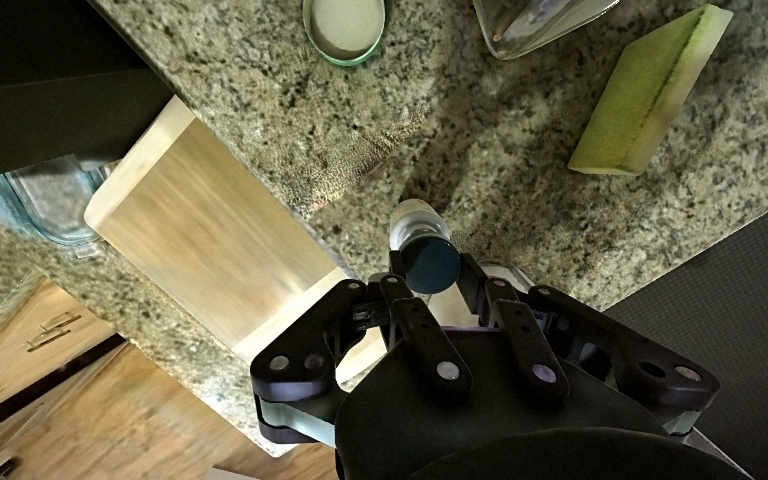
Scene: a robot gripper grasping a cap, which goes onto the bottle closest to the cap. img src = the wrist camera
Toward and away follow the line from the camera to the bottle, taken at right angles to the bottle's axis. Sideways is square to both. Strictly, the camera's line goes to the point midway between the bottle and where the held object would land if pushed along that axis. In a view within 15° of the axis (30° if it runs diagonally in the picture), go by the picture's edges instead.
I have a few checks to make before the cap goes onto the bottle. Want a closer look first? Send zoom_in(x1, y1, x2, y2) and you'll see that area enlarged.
zoom_in(370, 210, 480, 320)
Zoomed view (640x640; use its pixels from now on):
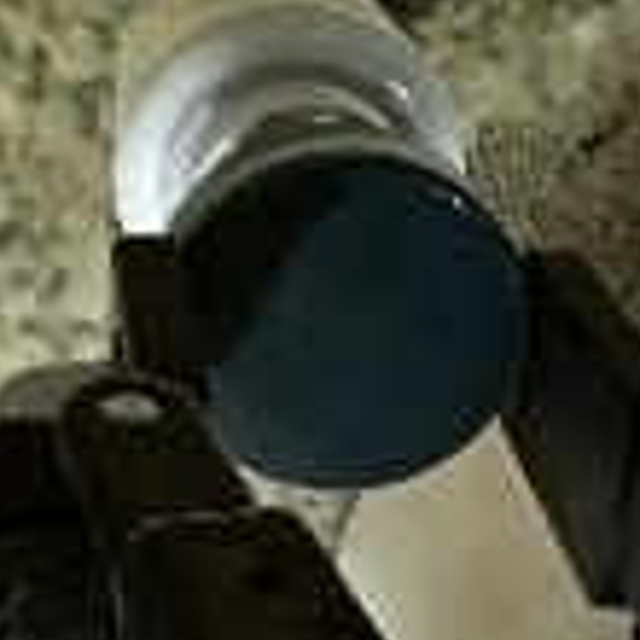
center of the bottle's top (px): (306, 225)
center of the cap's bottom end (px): (327, 286)
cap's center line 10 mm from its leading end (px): (339, 324)
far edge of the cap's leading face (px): (377, 431)
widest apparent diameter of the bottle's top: 248 px
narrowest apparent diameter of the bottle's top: 231 px
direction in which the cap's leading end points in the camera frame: [0.02, -0.34, 0.94]
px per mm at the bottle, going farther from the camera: 7.4
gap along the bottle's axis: 0.0223 m
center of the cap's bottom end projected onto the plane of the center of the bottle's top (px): (306, 226)

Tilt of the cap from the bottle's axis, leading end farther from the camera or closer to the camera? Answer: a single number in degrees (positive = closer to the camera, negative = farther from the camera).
4

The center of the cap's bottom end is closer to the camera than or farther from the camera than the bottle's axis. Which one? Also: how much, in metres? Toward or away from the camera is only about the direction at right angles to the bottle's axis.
farther, 0.0002 m
